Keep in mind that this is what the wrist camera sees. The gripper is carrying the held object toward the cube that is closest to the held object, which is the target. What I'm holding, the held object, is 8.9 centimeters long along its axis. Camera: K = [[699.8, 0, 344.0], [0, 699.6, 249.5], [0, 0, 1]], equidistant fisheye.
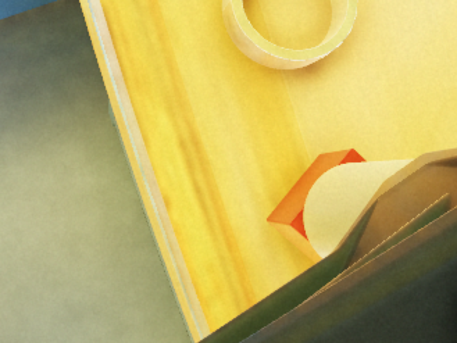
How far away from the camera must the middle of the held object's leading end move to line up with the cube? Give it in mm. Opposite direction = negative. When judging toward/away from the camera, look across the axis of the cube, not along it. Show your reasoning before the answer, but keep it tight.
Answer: Leading end at [352, 215], cube at [359, 219]
Gap along the axis ≈ 2.2 mm
Pushed straight on, it lands at [350, 215]
Its miss has a component of 9.8 px toward the camera
Scale that way ≈ 3.38 px/mm
Offset = 9.8 / 3.38 = 2.9 mm
Final answer: +2.9
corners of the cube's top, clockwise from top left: [353, 146], [424, 213], [365, 290], [289, 225]
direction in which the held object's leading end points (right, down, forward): [-0.34, -0.09, 0.94]
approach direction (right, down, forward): [-0.34, -0.07, 0.94]
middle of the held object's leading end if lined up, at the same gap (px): [362, 219]
